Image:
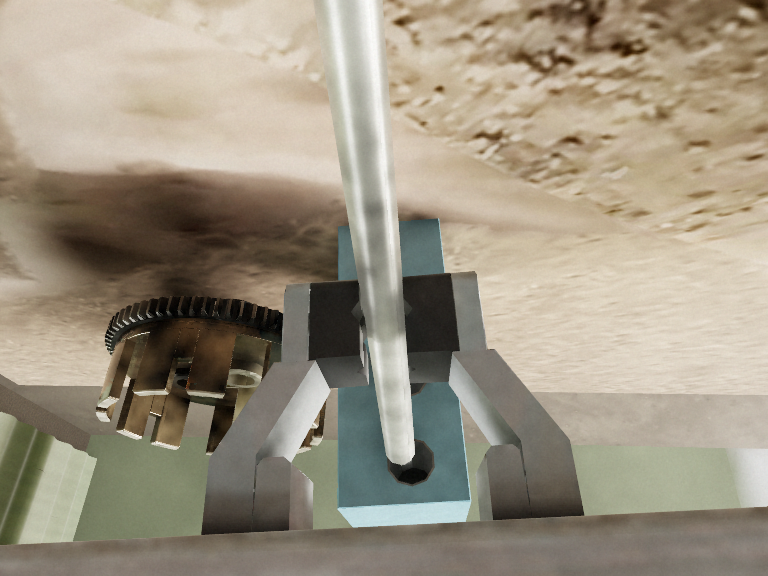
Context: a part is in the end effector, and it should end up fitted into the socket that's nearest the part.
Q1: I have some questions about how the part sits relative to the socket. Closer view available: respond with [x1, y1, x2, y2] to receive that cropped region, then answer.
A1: [350, 380, 470, 500]
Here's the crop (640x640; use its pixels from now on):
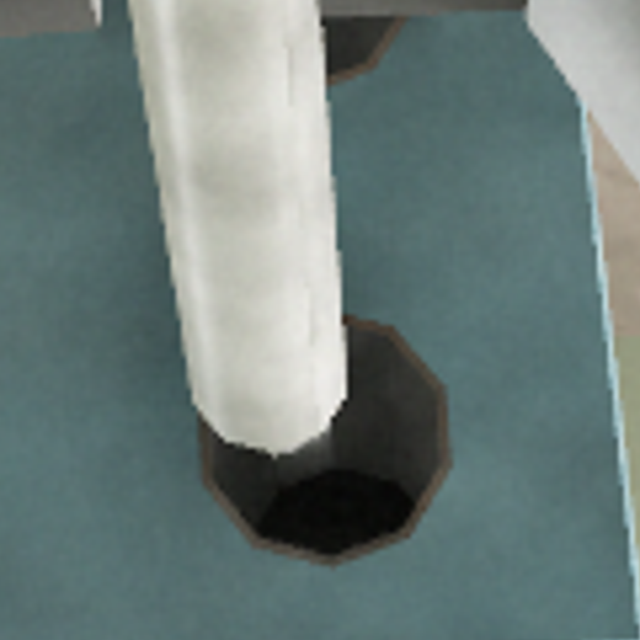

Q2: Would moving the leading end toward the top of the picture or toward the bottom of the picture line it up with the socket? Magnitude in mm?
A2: Up, 0.6 mm

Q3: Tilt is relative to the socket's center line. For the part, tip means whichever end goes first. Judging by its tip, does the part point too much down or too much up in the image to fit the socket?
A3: down

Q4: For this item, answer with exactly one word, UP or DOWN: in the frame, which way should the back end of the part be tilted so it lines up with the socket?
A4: DOWN
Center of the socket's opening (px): (323, 434)
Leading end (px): (268, 375)
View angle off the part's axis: 25°
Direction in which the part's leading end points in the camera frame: [0.07, 0.66, 0.75]

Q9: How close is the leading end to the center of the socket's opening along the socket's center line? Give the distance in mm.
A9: Unclear from nearly end-on: roughly 12 to 32 mm. A side view would help.
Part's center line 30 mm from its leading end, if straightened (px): (235, 207)
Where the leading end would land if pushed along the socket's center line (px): (282, 445)
